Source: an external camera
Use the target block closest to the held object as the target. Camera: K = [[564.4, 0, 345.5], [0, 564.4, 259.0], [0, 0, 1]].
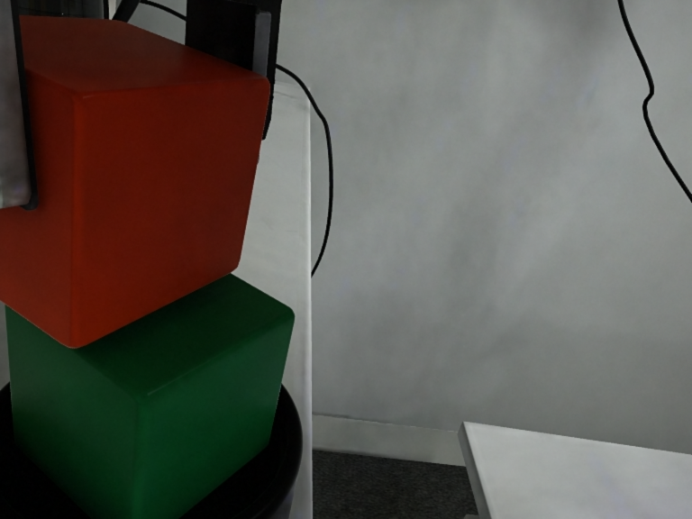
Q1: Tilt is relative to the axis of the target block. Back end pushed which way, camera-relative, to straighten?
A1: Away from the camera.
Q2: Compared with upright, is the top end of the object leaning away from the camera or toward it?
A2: toward
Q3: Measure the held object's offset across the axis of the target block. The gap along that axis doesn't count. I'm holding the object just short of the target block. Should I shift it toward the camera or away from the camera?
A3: I should shift it toward the camera.
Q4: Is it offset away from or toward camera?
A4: Away
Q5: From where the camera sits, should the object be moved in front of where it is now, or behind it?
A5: in front
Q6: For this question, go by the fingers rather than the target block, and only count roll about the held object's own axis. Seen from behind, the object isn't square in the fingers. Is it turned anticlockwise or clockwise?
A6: anticlockwise
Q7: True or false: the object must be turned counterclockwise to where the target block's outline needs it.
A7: False
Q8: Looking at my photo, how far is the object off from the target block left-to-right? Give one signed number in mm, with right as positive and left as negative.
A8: -15.0 mm
